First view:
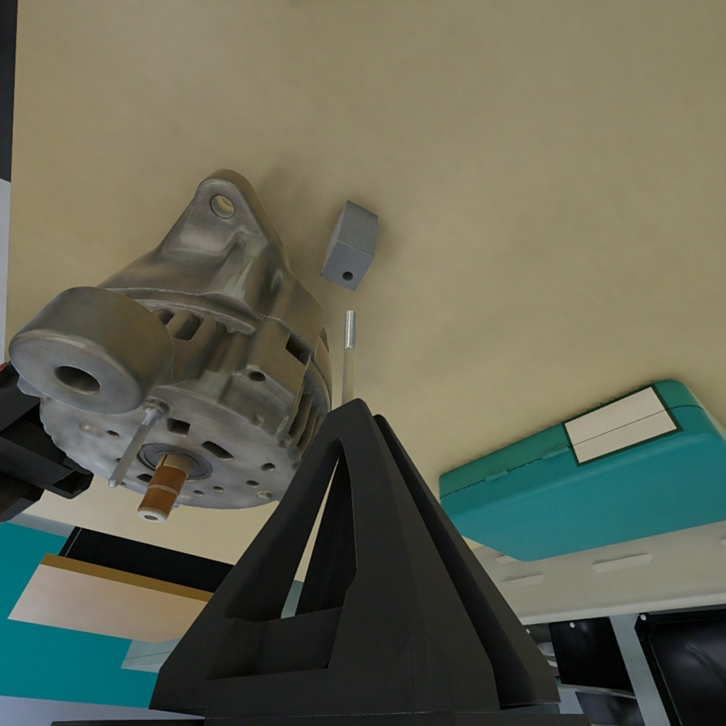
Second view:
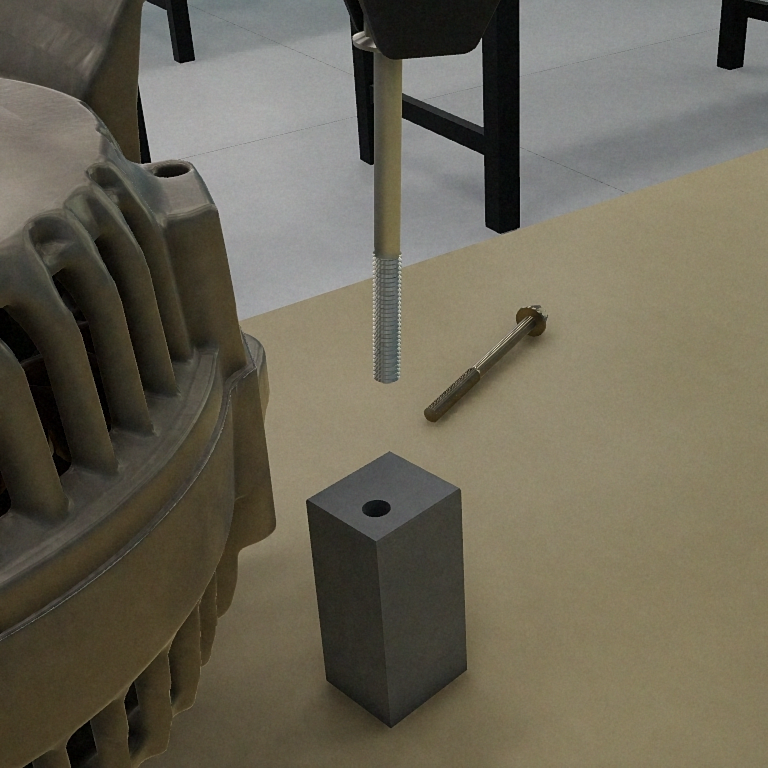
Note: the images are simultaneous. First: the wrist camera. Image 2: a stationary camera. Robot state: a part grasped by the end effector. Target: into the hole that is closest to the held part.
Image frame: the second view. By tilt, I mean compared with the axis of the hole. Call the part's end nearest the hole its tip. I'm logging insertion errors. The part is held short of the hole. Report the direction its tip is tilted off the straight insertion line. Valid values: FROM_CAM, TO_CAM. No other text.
FROM_CAM

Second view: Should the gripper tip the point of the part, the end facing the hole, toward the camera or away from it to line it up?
Toward the camera

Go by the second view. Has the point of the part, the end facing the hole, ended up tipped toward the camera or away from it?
Away from it

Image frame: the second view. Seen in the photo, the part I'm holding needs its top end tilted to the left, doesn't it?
Yes

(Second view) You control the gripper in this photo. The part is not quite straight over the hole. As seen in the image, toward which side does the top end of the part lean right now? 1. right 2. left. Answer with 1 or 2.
1

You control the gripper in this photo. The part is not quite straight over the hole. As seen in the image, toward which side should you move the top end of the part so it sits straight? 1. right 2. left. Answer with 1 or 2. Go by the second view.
2

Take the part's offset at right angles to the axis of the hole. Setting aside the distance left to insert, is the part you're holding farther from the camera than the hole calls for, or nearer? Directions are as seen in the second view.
Nearer

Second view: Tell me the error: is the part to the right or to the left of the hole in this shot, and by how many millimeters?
To the right, 4 millimeters

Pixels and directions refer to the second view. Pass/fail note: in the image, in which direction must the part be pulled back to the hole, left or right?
Left

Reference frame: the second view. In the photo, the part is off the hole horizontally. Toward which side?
The right side
